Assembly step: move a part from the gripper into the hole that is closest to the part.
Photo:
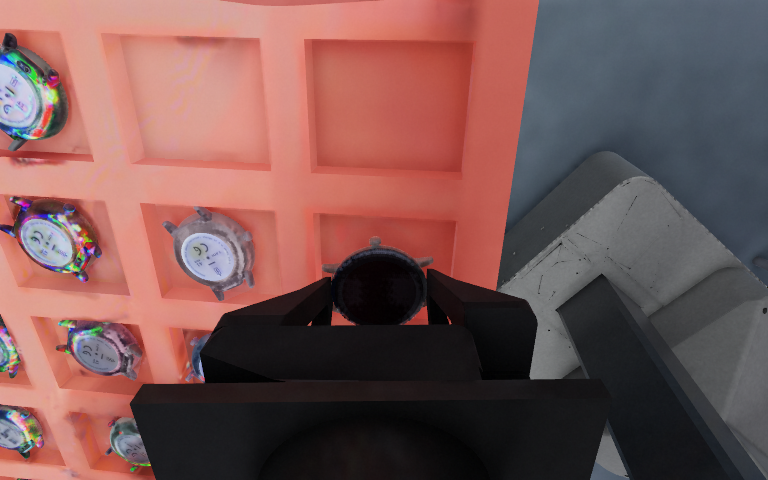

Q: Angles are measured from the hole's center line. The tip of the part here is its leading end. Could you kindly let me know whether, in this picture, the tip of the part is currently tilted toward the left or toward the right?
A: The tip is tilted toward the left.

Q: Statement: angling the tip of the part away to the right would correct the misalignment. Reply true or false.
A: true
